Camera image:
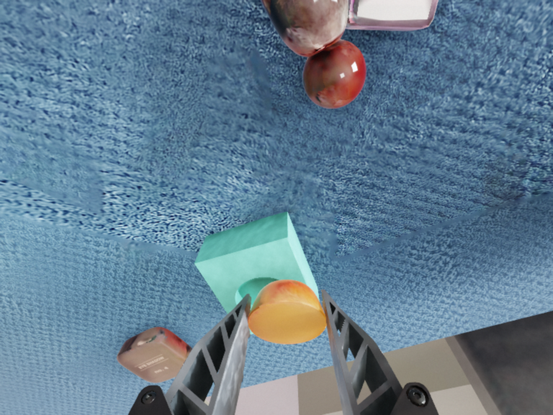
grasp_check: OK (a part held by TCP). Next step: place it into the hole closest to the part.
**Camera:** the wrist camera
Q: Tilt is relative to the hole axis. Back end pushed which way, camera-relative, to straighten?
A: Toward the camera.
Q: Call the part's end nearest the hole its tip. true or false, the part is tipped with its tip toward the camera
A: true
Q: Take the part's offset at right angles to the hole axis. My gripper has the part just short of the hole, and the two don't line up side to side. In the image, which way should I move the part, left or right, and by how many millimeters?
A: Left, 12.3 mm
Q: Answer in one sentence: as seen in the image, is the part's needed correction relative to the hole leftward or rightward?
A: Its needed correction is leftward.
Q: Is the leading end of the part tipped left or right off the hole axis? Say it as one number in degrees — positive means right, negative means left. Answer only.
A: 0
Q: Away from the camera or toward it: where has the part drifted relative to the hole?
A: Toward it
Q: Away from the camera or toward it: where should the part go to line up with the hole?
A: Away from it
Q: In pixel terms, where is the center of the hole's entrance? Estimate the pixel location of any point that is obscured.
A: (265, 300)
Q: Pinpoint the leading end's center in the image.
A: (286, 296)
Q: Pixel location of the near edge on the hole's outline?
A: (265, 277)
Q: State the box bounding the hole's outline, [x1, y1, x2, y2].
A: [235, 277, 295, 320]
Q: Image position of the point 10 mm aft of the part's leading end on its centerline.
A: (286, 312)
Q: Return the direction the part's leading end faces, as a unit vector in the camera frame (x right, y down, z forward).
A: [0.02, -0.60, 0.80]
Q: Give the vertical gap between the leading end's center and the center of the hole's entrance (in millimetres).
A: 13.5
